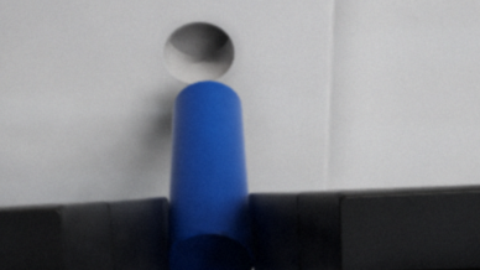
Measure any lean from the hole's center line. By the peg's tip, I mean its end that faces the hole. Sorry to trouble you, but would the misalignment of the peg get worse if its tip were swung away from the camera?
No
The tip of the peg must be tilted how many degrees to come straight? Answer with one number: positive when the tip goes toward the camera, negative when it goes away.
-1.8°
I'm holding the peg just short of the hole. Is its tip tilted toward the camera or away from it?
Toward the camera.
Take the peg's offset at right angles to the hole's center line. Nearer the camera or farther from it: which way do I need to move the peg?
Nearer the camera.
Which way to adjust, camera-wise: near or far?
Near.
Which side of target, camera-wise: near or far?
Far.
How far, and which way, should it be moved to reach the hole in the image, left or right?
1.8 mm left
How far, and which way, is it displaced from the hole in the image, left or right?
1.8 mm right
